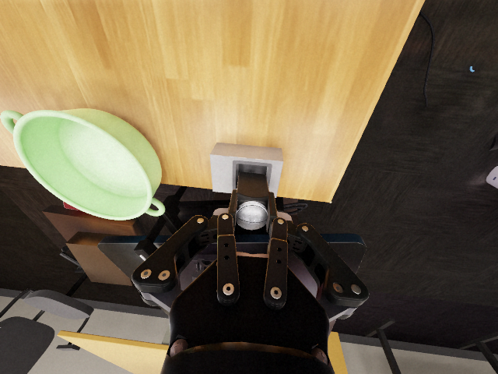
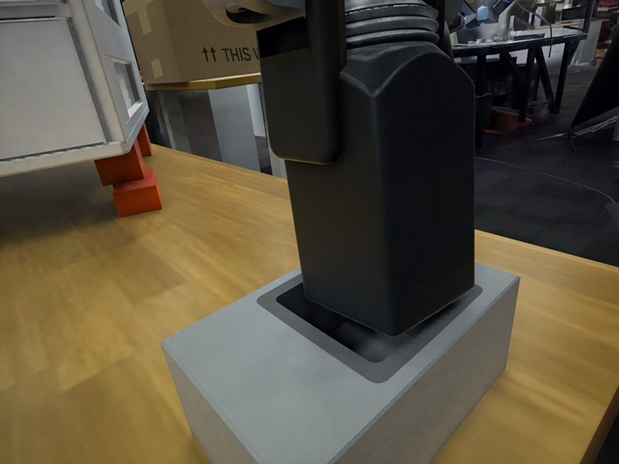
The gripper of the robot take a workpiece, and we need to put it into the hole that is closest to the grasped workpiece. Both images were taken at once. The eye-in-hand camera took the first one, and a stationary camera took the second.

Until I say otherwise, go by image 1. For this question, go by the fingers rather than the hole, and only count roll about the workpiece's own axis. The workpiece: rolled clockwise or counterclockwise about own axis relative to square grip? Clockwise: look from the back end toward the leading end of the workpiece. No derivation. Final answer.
clockwise

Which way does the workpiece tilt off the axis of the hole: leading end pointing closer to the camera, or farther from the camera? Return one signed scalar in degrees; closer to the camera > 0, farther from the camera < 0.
-8

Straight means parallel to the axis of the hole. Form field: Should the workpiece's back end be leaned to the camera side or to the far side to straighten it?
The back end should be leaned 8° to the far side.

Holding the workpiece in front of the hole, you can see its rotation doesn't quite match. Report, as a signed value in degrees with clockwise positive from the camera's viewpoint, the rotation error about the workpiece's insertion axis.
+3 degrees

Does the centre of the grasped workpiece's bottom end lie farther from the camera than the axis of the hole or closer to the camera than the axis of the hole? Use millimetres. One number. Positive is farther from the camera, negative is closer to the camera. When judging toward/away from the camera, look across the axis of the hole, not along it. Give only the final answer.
6.9

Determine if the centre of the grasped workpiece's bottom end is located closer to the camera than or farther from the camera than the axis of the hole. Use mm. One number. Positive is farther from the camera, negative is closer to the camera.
6.9

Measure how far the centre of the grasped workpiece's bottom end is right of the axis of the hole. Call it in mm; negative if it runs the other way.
0.9
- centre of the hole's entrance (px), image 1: (251, 178)
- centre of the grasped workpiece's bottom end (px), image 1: (251, 184)
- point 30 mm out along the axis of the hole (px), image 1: (248, 193)
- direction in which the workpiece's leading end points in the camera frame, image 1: [0.00, -0.49, 0.87]
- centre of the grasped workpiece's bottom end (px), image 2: (386, 292)
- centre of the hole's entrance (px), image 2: (366, 294)
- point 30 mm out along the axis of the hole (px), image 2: (361, 196)
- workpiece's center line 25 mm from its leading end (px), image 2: (379, 202)
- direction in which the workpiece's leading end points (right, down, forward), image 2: [0.13, 0.95, 0.27]
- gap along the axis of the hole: 3.5 mm
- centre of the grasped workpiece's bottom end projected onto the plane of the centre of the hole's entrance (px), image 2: (387, 302)
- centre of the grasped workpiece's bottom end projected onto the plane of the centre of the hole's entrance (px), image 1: (251, 183)

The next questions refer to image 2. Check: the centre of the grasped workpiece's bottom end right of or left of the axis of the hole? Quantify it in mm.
5.7 mm right
